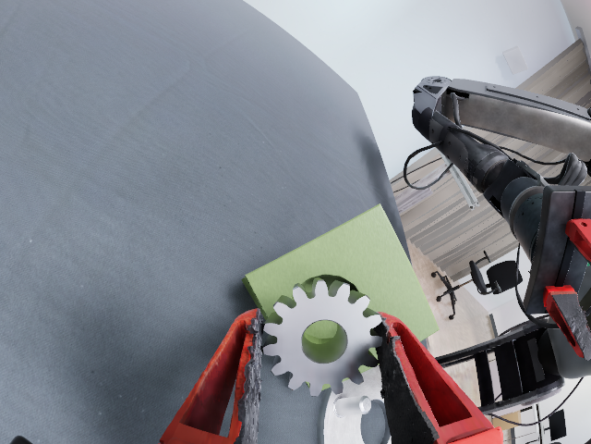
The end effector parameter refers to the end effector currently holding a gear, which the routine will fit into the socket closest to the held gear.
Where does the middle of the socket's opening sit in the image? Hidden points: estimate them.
(326, 312)
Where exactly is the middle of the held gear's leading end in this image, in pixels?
(319, 326)
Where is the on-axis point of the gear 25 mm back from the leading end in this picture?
(324, 341)
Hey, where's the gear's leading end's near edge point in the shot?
(316, 277)
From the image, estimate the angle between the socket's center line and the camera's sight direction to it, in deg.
16°
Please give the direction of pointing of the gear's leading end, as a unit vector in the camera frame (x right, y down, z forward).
[0.02, 0.18, 0.98]
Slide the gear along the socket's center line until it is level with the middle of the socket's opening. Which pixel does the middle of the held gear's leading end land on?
(319, 305)
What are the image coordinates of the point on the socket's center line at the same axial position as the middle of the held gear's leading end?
(328, 335)
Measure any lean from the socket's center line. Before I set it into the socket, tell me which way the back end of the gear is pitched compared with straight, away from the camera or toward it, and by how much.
Toward the camera by 7°
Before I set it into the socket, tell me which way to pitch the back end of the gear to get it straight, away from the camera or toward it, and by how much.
Away from the camera by 7°
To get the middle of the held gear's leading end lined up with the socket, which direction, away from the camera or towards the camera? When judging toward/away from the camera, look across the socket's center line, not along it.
away
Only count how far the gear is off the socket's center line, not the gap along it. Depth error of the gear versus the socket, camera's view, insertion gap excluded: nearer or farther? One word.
nearer
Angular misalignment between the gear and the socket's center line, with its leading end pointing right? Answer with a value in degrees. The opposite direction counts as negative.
-4
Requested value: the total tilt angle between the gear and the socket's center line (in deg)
8°
